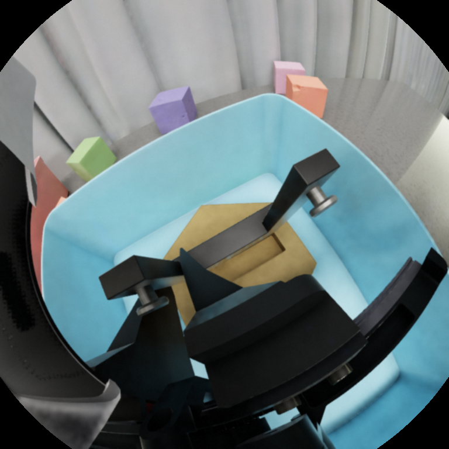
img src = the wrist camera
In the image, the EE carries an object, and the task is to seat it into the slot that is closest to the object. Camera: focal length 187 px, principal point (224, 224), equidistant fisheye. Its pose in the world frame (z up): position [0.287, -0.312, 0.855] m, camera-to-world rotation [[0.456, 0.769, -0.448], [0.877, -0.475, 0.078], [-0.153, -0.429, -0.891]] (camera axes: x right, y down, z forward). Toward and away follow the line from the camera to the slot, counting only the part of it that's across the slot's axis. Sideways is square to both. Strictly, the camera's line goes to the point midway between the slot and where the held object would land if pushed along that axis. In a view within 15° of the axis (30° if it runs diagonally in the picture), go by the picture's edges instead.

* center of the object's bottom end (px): (229, 248)
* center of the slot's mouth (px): (235, 265)
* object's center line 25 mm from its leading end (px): (227, 244)
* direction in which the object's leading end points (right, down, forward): [0.06, 0.23, 0.97]
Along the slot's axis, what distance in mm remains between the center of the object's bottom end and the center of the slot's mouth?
Can't tell exactly from nearly end-on: about 8 to 25 mm. A look from the side would settle it.
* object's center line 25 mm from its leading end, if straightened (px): (224, 236)
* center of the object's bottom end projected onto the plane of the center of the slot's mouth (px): (230, 251)
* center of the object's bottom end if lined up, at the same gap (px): (233, 262)
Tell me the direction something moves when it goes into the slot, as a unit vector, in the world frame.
[0.00, 0.00, -1.00]
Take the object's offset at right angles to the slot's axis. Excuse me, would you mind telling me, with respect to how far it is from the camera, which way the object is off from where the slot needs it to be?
Too far from the camera
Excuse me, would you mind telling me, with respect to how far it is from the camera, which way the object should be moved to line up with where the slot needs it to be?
Nearer the camera
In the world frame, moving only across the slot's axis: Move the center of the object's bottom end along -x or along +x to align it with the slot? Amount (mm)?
+x, 13 mm
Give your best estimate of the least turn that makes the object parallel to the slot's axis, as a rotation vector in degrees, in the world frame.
[-1, -14, 0]
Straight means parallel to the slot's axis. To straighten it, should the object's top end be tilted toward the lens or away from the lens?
Away from the lens, 13.6 degrees.
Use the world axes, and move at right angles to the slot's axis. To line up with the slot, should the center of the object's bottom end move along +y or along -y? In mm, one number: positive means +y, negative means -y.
-3
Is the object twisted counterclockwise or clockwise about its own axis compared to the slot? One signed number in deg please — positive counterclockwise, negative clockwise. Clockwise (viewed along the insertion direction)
1.0
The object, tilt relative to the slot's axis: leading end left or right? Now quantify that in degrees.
left, 0.2°
